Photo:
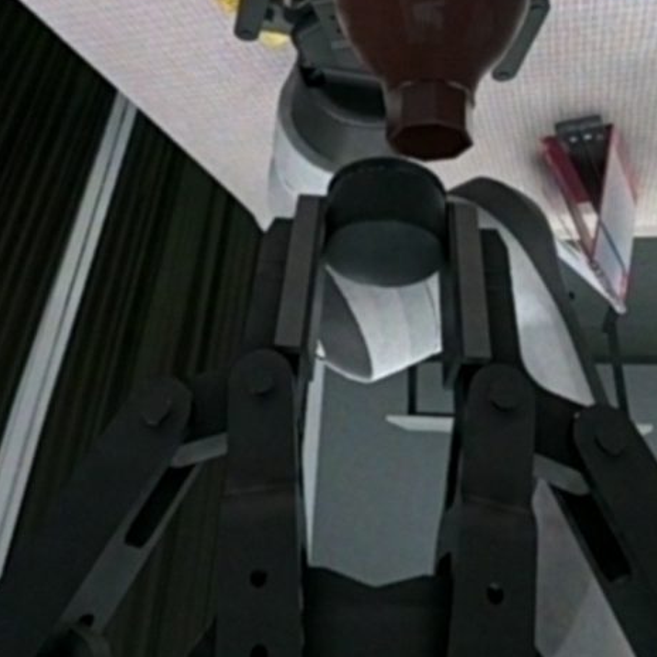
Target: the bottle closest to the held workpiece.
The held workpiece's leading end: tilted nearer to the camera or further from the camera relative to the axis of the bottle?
further

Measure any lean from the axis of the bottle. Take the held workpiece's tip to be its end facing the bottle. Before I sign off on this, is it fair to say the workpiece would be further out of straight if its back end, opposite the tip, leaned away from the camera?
No

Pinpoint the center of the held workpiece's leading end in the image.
(386, 196)

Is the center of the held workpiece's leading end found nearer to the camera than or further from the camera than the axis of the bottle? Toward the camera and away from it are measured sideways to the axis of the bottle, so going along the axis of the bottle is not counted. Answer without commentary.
nearer

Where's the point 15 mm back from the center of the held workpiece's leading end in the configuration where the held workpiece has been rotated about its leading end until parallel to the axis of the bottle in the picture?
(384, 255)

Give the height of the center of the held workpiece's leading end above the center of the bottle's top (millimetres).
19.2 mm

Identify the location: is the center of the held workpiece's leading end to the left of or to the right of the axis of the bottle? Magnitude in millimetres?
left, 11.1 mm

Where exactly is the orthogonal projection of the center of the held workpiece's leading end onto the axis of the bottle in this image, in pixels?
(430, 208)

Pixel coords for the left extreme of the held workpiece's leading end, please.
(326, 195)

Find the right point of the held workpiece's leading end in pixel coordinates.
(446, 197)

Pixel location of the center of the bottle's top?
(429, 142)

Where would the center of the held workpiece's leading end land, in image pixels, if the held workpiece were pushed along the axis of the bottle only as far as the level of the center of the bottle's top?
(388, 129)

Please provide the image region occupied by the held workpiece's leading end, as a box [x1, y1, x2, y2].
[327, 156, 446, 232]

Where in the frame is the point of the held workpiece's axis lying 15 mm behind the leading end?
(384, 247)
